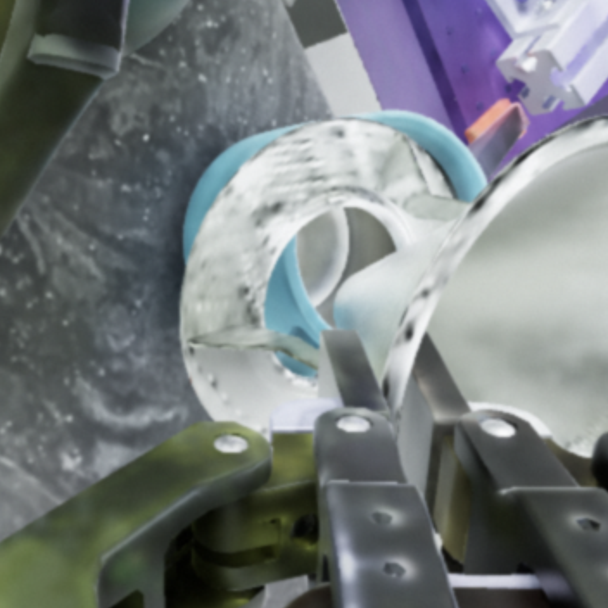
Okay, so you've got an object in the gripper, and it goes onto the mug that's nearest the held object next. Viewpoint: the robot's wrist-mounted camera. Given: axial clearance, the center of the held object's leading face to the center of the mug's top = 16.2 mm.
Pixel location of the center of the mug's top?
(399, 240)

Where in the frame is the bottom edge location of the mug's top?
(393, 370)

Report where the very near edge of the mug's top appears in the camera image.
(285, 233)

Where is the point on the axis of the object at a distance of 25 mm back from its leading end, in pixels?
(392, 317)

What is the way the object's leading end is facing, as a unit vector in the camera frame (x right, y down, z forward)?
[-0.50, -0.23, 0.84]

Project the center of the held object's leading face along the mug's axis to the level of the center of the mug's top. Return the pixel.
(302, 290)

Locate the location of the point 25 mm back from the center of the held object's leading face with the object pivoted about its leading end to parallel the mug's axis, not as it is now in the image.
(385, 298)

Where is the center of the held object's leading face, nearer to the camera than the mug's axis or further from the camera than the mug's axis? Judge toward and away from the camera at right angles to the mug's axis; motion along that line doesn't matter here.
nearer

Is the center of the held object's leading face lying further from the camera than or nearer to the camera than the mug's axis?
nearer

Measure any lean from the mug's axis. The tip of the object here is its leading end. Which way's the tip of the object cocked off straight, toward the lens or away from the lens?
Toward

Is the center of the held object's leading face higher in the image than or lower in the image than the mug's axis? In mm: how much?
lower, 17 mm

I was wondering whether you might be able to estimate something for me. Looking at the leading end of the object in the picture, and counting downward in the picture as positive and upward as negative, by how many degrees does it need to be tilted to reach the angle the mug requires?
+11°

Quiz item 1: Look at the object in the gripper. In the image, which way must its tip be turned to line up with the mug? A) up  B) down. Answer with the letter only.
B
